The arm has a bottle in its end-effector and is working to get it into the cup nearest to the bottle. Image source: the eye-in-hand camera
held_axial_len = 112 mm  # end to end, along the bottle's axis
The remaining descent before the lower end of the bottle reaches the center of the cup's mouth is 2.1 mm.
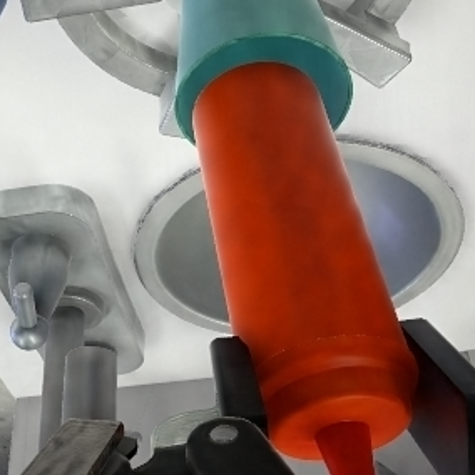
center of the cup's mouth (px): (263, 104)
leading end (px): (255, 110)
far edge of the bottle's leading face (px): (262, 154)
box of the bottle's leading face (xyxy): [191, 58, 319, 156]
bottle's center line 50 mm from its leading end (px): (294, 254)
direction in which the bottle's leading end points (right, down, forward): [-0.09, -0.72, 0.69]
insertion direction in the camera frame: [-0.02, -0.74, 0.67]
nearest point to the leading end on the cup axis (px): (264, 109)
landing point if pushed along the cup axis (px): (254, 105)

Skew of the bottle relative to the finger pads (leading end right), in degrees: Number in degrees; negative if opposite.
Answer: -1.2

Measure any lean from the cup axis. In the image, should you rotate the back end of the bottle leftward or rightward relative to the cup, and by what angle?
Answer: Leftward, 4.2°

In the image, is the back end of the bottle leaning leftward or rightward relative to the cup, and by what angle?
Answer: Rightward, 4.2°
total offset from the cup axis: 2.4 mm
